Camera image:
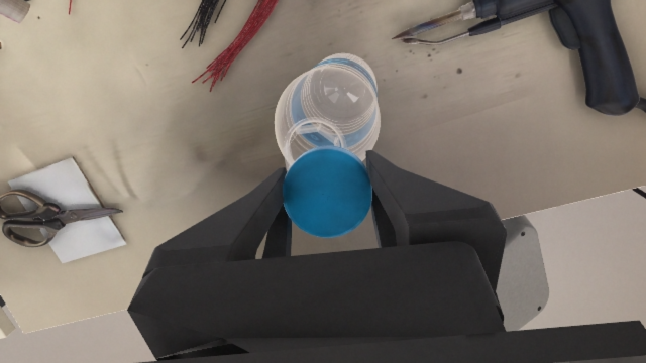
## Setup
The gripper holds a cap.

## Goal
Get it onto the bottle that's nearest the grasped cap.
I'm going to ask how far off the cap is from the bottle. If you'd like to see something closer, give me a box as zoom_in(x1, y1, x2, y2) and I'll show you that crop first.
zoom_in(230, 80, 420, 270)
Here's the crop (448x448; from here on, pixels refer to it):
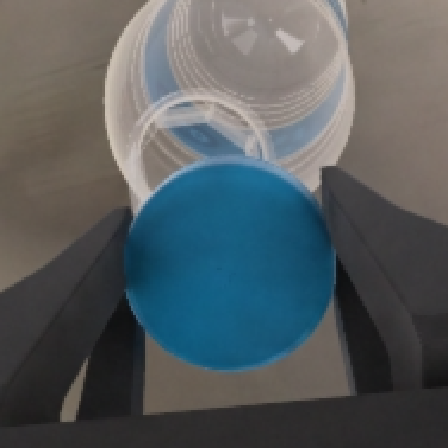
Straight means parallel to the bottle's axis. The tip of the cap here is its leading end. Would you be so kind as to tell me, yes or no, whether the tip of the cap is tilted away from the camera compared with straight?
Yes
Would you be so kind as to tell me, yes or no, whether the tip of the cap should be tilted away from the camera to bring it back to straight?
No
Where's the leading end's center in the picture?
(232, 254)
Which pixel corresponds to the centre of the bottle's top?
(191, 181)
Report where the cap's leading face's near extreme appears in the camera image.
(267, 160)
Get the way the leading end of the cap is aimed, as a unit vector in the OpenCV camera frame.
[0.06, -0.17, 0.98]
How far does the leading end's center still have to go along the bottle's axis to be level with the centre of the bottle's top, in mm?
33 mm
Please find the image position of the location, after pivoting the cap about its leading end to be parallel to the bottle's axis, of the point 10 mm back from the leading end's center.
(225, 278)
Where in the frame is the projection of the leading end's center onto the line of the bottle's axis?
(164, 241)
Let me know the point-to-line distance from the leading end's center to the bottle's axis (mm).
11
